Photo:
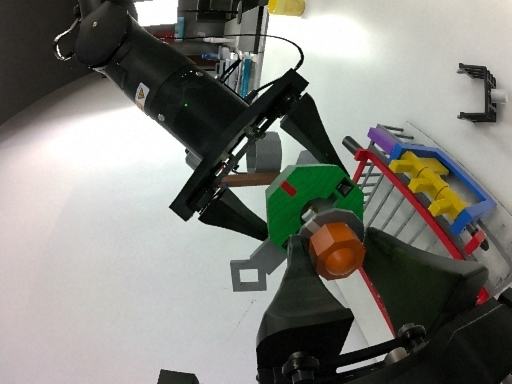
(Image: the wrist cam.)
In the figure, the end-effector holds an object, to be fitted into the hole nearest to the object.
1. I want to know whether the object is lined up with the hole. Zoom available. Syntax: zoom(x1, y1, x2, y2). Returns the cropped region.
zoom(250, 150, 380, 280)
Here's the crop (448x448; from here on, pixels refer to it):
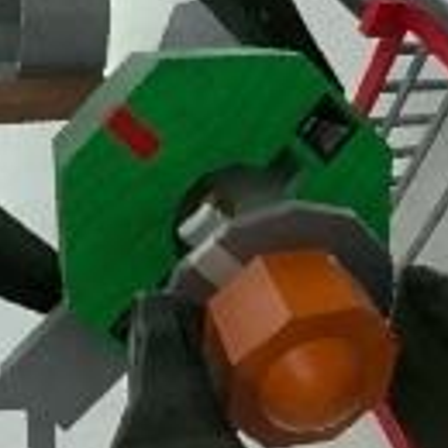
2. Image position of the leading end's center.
x=255, y=268
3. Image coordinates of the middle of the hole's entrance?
x=236, y=229
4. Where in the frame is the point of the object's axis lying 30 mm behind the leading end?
x=310, y=375
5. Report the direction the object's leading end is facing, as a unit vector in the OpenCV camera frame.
[-0.03, -0.40, 0.92]
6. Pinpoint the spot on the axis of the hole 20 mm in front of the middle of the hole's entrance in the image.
x=268, y=258
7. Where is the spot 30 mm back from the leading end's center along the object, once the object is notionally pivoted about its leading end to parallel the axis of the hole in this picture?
x=314, y=328
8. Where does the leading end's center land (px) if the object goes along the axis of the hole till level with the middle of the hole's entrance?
x=236, y=249
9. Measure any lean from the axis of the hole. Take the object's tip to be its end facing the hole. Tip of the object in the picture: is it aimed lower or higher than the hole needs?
higher
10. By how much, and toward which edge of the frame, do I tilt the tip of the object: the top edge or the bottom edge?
15° toward the bottom edge
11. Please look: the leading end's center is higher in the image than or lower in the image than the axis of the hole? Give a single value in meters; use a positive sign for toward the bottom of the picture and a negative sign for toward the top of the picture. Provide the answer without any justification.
+0.0040
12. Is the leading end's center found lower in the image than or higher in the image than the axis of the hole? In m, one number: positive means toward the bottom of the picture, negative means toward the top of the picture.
+0.0040
